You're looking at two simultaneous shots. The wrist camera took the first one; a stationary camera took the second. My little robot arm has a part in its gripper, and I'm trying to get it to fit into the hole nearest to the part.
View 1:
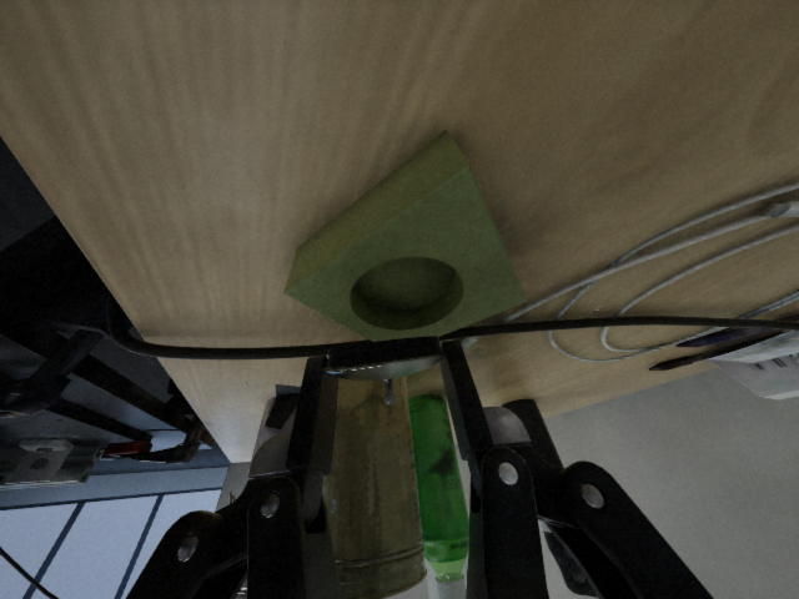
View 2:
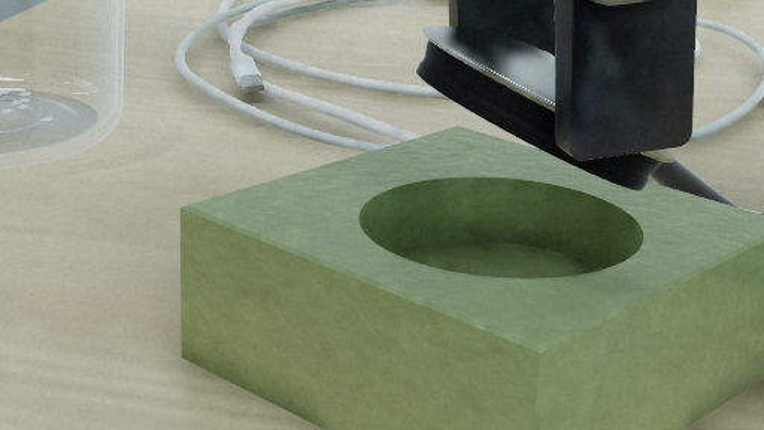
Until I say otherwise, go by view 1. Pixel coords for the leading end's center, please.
(384,343)
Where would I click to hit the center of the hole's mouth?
(407,300)
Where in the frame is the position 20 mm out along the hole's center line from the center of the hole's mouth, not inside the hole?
(412,336)
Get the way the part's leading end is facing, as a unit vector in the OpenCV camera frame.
[-0.12, -0.97, 0.22]
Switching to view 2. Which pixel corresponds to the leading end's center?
(528,130)
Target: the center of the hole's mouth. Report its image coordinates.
(500,223)
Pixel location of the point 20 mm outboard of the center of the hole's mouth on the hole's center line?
(507,124)
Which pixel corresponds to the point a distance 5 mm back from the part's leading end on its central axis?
(541,105)
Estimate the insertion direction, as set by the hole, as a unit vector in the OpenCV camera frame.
[-0.04, 0.94, 0.35]
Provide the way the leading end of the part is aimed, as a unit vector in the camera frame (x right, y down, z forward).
[-0.45, 0.87, 0.18]
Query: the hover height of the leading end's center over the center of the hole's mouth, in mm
23 mm
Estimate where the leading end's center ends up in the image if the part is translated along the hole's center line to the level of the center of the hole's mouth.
(519,246)
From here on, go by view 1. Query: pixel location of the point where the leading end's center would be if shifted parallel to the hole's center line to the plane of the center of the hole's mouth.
(382,301)
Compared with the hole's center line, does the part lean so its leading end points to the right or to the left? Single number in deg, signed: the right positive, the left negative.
-1
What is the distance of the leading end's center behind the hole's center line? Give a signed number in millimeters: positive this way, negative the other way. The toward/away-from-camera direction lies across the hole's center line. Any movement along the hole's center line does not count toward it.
-1
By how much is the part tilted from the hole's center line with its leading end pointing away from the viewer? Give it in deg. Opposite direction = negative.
-26
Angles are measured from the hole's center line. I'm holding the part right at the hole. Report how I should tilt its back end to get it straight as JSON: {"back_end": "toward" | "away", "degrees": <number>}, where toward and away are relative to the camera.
{"back_end": "toward", "degrees": 26}
